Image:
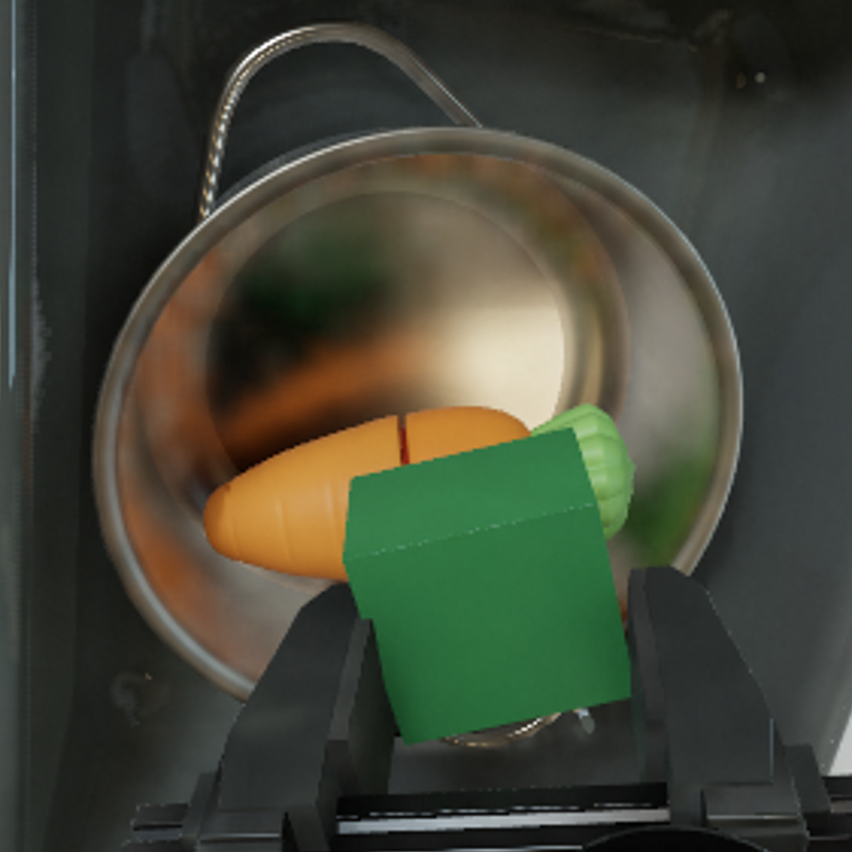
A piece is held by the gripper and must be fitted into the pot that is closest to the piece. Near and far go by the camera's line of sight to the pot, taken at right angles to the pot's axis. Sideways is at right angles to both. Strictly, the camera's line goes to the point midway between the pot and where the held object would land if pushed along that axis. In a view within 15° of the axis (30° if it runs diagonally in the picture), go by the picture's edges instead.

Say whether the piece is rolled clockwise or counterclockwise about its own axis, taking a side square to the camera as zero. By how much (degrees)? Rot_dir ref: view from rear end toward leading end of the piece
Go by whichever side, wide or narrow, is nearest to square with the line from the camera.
counterclockwise, 7 degrees
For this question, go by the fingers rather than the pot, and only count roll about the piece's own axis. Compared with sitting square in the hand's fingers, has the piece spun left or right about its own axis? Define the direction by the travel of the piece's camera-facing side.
left
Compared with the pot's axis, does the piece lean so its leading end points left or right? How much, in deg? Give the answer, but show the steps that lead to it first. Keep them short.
Leading end at (484, 542)
20 mm back along its center line: (493, 609)
If it were straight, that would be at (516, 603)
The difference has a component of 23.6 px left
At about 6.33 px/mm, that's 23.6 / 6.33 = 3.7 mm
Its rear end leans asin(3.7 / 20) = 11° that way, so its leading end points right
Answer: right, 11 degrees
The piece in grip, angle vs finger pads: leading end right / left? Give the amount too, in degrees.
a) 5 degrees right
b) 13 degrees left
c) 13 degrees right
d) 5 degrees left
d
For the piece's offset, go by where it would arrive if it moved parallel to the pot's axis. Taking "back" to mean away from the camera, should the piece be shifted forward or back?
forward
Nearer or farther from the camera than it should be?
farther
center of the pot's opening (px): (440, 469)
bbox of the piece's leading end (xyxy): [350, 426, 609, 648]
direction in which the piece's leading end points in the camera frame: [-0.05, -0.45, 0.89]
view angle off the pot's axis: 28 degrees
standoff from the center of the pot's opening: 16.3 mm
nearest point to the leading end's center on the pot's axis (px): (460, 508)
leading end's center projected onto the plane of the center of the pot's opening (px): (463, 501)
